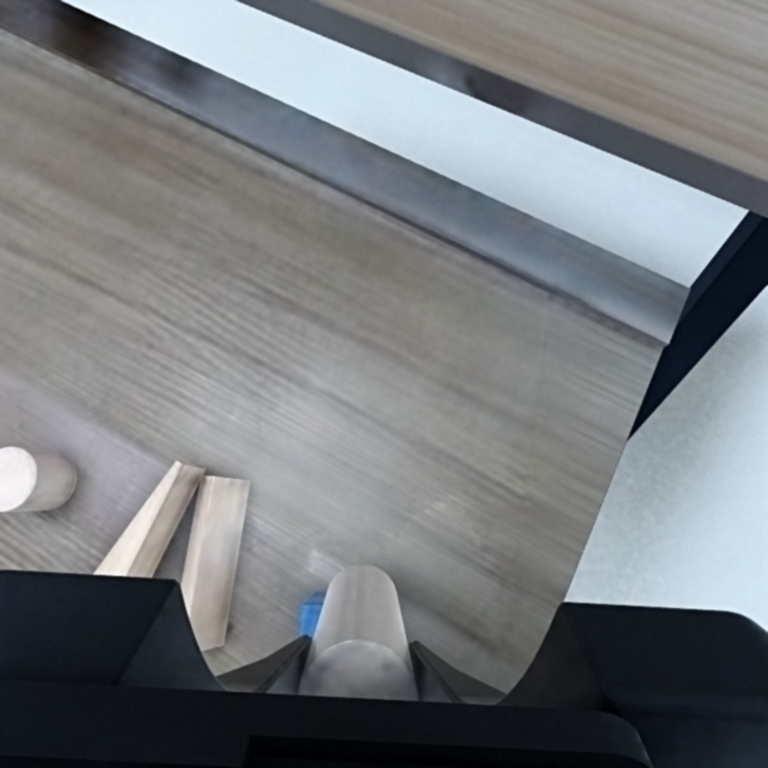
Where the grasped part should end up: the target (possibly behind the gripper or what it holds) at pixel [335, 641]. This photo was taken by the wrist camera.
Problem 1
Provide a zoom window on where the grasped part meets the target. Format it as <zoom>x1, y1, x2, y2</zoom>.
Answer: <zoom>230, 440, 490, 700</zoom>
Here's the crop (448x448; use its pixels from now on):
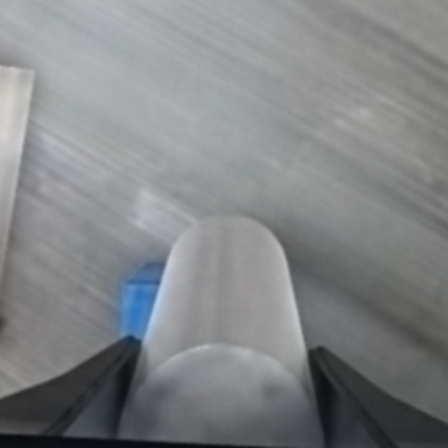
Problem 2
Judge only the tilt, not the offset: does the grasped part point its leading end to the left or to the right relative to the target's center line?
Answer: left
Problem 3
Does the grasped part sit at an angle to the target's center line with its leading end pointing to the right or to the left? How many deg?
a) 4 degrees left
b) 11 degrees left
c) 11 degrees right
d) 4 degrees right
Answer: a
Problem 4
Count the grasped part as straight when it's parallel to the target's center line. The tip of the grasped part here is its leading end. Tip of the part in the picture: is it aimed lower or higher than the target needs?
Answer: higher
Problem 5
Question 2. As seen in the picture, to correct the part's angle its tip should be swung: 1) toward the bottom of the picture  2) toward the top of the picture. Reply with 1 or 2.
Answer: 1
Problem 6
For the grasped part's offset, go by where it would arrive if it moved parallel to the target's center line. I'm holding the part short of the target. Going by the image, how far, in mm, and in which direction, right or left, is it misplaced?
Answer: 11.1 mm, right
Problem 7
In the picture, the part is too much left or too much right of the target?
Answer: Too much right
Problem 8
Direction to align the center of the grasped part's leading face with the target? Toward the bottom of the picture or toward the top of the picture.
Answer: down
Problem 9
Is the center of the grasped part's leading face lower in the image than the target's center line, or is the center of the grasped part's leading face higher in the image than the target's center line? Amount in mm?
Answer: higher, 16.5 mm
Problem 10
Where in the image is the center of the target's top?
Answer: x=181, y=347
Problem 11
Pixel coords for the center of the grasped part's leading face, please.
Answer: x=226, y=276
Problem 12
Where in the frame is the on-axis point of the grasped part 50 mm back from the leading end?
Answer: x=223, y=354
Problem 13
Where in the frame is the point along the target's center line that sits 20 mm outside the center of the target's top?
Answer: x=169, y=371
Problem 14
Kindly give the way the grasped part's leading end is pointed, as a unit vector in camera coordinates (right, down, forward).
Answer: [-0.03, 0.14, 0.99]
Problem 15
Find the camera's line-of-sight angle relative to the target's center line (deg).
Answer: 15 degrees
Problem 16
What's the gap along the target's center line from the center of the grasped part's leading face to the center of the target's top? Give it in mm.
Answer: 4.7 mm
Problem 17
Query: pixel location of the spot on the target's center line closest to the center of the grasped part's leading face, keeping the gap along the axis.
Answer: x=178, y=352
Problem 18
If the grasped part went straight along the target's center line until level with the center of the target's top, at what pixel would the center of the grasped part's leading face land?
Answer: x=228, y=273
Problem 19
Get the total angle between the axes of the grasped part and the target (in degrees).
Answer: 7 degrees
